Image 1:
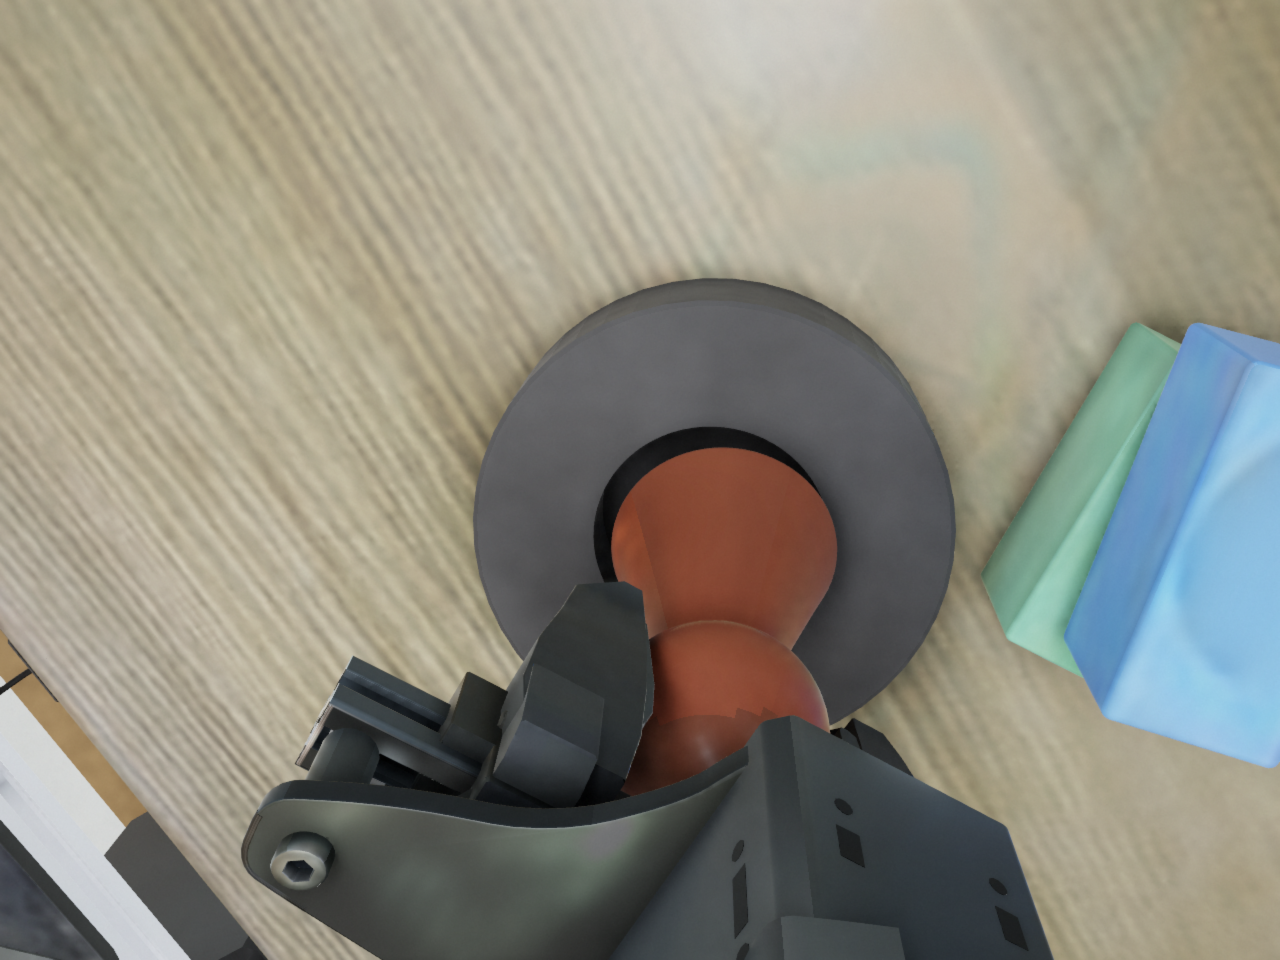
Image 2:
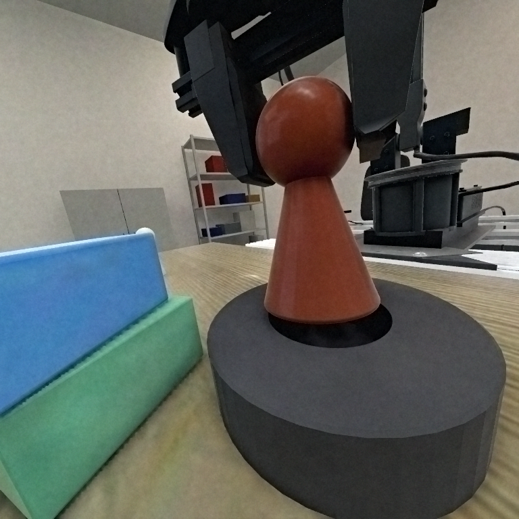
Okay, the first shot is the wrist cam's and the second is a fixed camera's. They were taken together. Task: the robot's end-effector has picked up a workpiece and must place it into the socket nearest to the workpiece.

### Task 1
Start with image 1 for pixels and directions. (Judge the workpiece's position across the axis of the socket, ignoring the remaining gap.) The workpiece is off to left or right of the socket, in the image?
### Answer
Right
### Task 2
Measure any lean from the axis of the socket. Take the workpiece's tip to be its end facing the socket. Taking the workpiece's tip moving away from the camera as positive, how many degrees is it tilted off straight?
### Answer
-6°
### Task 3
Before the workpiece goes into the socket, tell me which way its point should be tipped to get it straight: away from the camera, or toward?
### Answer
Away
